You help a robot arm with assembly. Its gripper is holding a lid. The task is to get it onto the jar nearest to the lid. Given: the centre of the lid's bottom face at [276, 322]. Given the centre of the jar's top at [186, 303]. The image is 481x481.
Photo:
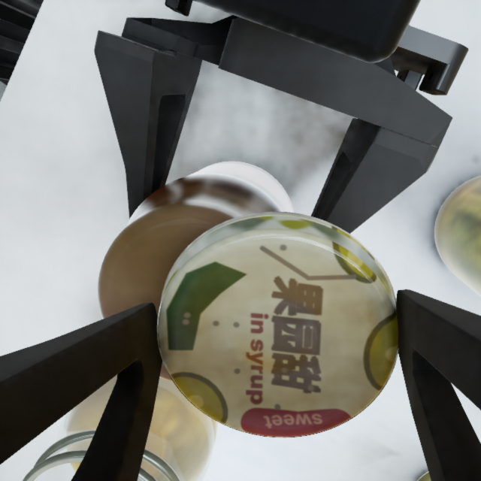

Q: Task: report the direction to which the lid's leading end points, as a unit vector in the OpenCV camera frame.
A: [0.10, -0.35, 0.93]
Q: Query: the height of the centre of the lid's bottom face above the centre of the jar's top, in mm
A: 9.0 mm
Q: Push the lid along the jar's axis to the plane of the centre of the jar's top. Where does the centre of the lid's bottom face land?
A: [276, 309]
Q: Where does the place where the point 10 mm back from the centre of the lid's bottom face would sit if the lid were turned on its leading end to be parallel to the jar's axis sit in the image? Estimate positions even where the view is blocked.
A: [275, 340]
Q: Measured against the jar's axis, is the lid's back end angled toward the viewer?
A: no
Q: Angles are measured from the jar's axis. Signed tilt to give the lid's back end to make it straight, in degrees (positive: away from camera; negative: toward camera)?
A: -7°
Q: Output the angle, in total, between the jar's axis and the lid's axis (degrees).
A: 7 deg
